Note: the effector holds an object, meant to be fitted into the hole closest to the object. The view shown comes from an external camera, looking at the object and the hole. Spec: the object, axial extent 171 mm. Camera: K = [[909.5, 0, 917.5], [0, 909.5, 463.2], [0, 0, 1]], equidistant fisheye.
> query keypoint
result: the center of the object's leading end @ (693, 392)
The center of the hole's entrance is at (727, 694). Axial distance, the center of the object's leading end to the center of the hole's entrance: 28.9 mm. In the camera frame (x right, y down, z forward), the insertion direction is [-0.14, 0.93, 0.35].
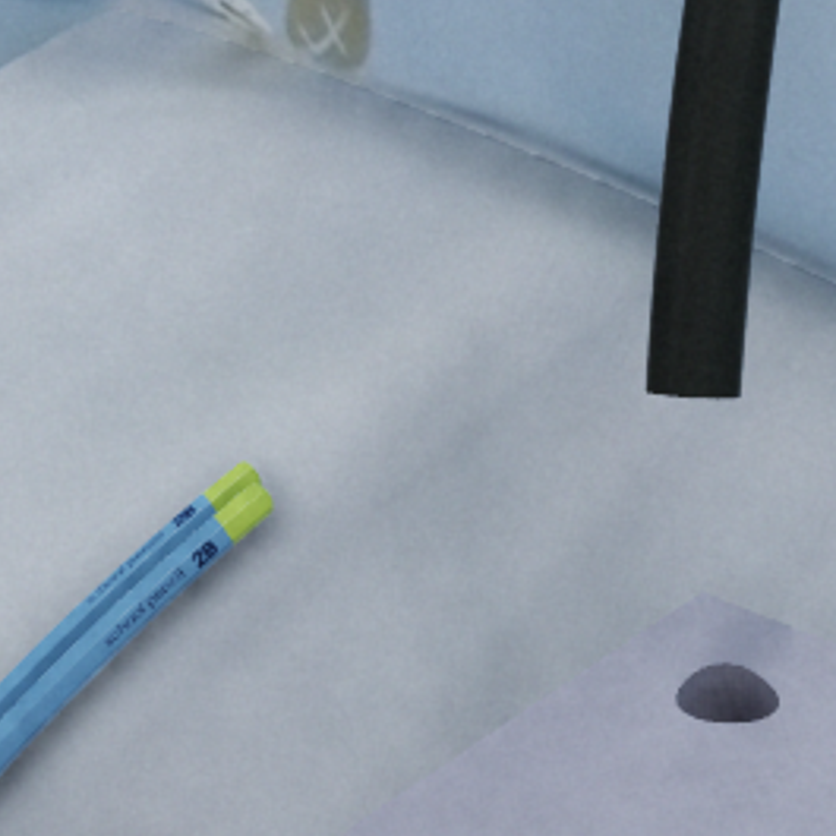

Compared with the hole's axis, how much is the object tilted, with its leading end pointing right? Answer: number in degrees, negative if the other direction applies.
0
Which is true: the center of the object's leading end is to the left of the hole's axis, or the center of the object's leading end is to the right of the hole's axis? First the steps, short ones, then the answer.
Leading end at (693, 392), hole at (727, 694)
Gap along the axis ≈ 28.9 mm
Pushed straight in, it lands at (681, 705)
Its miss has a component of 45.1 px left
Scale that way ≈ 11.08 px/mm
Offset = 45.1 / 11.08 = 4.1 mm
So: Left
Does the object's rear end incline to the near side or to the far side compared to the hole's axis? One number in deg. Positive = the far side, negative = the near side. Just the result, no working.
+10
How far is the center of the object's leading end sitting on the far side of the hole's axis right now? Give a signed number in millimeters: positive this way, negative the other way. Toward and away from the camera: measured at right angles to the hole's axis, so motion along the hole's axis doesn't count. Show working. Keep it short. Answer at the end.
Leading end at (693, 392), hole at (727, 694)
Gap along the axis ≈ 28.9 mm
Pushed straight in, it lands at (681, 705)
Its miss has a component of 13.7 px to the near side
Scale that way ≈ 6.61 px/mm
Offset = 13.7 / 6.61 = 2.1 mm
So: -2.1
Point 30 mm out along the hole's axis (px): (747, 374)
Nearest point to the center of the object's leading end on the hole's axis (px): (746, 387)
